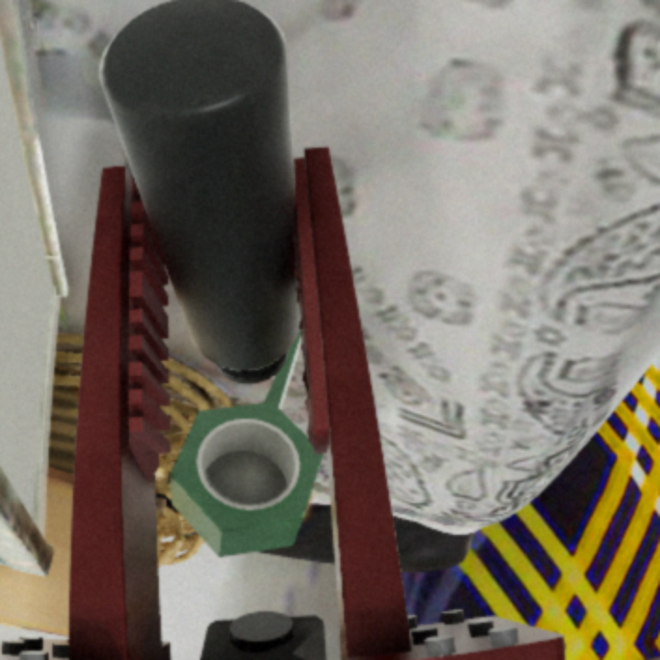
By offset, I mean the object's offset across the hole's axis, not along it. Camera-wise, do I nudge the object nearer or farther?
nearer
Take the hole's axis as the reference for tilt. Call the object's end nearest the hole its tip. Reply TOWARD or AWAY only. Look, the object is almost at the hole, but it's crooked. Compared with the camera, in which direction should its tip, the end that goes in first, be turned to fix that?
TOWARD
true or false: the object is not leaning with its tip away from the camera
false
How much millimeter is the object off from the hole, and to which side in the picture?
3.3 mm to the left
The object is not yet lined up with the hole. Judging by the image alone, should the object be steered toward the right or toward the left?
Toward the right
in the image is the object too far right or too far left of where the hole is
too far left
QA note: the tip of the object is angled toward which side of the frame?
Right
